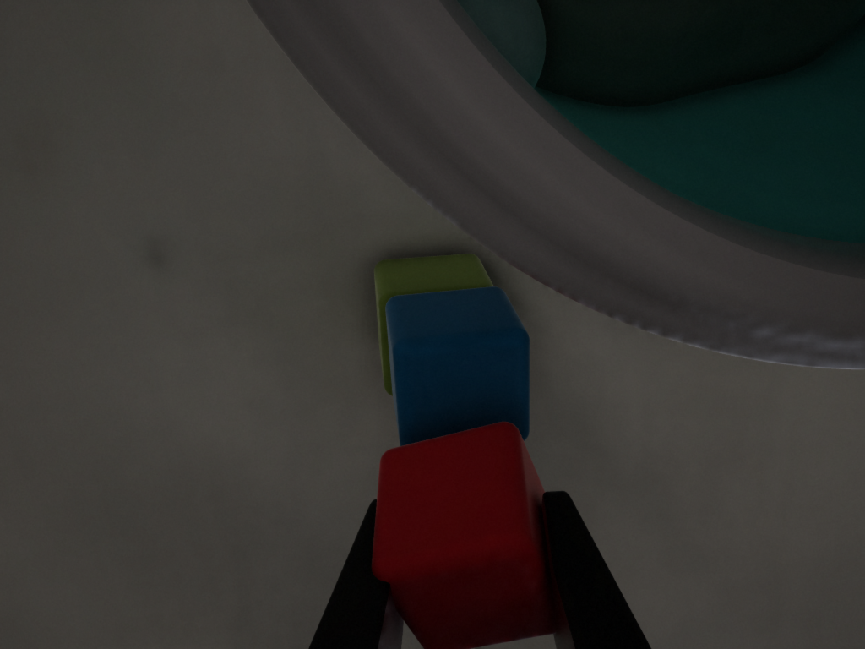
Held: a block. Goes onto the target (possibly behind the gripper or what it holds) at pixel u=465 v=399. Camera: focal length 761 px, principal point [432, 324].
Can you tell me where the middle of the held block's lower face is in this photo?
[467, 476]

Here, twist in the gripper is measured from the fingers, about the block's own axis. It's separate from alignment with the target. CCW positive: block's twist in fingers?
+15°

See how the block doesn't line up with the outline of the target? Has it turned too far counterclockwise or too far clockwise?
counterclockwise

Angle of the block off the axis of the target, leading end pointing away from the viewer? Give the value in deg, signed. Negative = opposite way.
-12

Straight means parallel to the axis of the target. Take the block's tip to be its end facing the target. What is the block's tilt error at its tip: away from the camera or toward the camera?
The tip is off by 12° toward the camera.

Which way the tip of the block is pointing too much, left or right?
It points too much to the right.

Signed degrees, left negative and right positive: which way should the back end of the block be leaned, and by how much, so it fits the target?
+10°

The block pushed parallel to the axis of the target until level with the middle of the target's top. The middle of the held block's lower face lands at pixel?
[456, 434]

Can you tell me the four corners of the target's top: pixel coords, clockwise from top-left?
[396, 348], [530, 335], [529, 446], [404, 459]

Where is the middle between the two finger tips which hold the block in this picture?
[457, 508]

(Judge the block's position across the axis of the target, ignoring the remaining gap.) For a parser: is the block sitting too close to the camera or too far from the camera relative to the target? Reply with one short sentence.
It is too far from the camera.

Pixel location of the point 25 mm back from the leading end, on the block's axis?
[472, 602]

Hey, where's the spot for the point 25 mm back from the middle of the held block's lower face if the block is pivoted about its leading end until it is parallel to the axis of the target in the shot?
[494, 574]

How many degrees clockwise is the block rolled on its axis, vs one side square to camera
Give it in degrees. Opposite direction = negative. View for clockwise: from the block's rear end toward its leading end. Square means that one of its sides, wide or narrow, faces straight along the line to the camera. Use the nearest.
-17
